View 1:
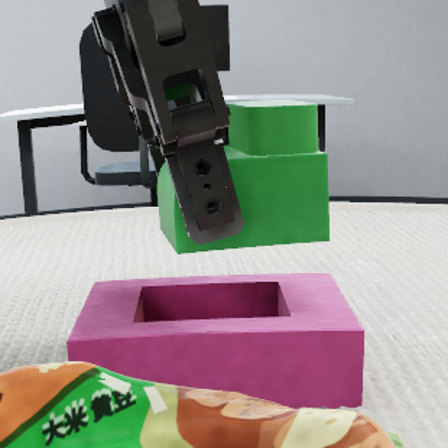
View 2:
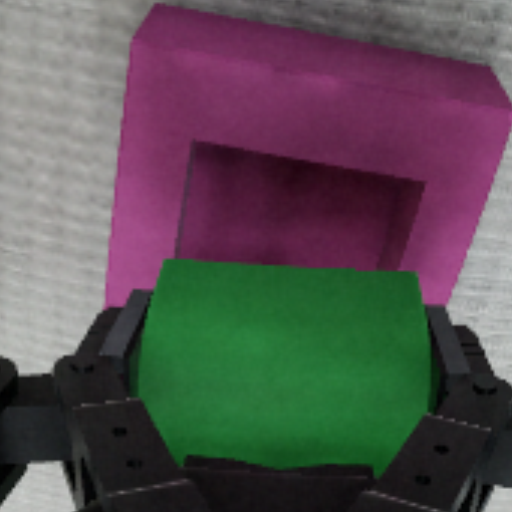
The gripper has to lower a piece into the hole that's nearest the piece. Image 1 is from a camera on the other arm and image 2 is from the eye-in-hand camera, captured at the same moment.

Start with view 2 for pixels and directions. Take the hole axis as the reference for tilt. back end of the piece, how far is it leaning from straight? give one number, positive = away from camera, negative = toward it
-2°
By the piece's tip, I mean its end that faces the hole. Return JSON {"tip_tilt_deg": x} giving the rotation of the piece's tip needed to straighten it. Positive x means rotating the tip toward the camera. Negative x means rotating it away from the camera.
{"tip_tilt_deg": 2}
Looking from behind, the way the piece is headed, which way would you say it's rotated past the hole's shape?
Counterclockwise.
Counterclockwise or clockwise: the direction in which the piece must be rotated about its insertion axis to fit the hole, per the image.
clockwise
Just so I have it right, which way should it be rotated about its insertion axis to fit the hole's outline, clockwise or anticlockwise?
Clockwise
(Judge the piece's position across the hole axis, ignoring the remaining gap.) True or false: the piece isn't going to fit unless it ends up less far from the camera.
True
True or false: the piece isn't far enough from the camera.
False
